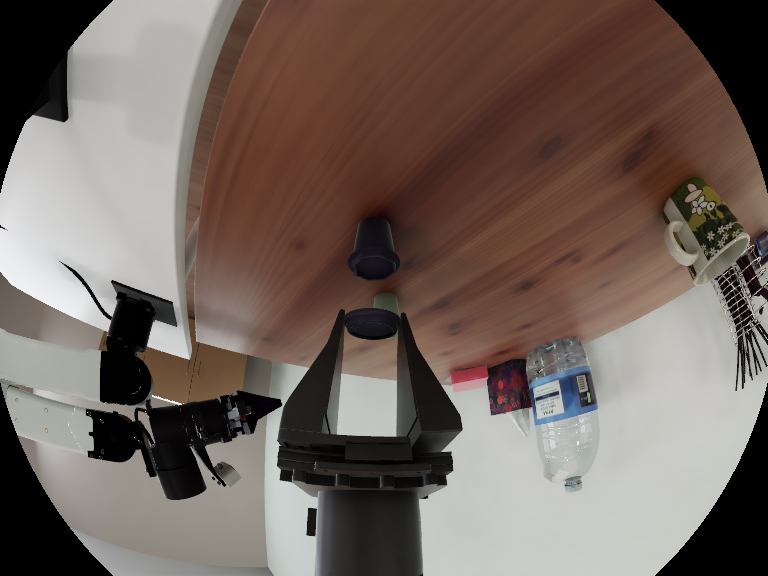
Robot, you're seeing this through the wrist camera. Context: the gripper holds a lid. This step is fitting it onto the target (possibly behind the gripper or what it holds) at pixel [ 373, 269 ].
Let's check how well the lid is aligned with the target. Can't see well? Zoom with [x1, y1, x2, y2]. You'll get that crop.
[330, 220, 440, 330]
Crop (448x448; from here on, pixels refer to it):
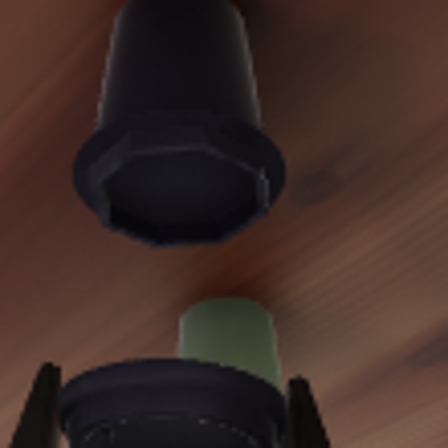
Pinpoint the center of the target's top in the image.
(178, 199)
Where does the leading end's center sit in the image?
(172, 410)
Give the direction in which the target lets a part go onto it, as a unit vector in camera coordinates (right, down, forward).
[-0.02, -0.85, 0.52]
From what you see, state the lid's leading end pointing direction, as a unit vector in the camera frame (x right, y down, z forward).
[0.01, -0.86, 0.52]
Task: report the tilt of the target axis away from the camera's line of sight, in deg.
55
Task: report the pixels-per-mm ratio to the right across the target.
6.1
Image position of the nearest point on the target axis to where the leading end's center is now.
(178, 390)
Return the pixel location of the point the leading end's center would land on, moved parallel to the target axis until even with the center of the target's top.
(172, 223)
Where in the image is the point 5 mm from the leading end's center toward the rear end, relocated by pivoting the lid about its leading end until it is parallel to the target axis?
(172, 440)
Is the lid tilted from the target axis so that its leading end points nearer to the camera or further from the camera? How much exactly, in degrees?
0°
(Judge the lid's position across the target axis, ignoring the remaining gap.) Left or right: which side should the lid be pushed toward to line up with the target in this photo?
right
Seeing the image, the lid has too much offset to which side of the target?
The left
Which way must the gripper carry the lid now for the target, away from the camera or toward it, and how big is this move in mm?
Toward the camera, 7 mm.
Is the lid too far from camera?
Yes
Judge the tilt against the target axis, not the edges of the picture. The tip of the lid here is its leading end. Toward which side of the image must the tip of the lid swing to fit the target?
Left
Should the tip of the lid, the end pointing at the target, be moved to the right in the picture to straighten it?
No
